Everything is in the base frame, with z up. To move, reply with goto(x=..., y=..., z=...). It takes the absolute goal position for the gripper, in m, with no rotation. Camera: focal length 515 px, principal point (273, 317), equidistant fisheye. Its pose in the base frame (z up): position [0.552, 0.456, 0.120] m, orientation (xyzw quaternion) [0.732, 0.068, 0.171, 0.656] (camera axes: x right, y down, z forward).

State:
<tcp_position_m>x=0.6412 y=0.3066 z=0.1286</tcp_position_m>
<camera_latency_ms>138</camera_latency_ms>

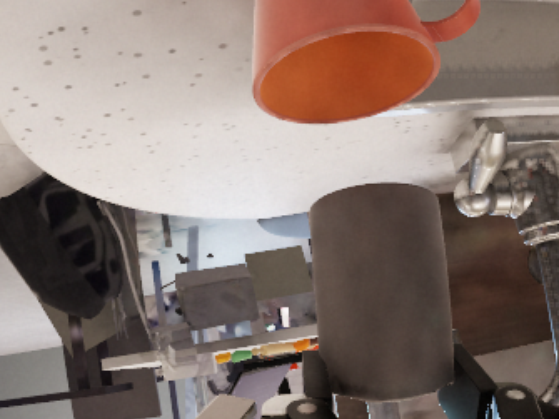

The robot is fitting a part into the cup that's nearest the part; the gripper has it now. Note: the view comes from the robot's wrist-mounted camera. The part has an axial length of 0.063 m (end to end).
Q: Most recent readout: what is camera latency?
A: 138 ms
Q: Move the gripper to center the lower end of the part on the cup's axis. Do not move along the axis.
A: goto(x=0.6285, y=0.3277, z=0.1286)
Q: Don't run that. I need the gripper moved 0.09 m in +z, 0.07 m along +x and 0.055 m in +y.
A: goto(x=0.7112, y=0.3616, z=0.2186)
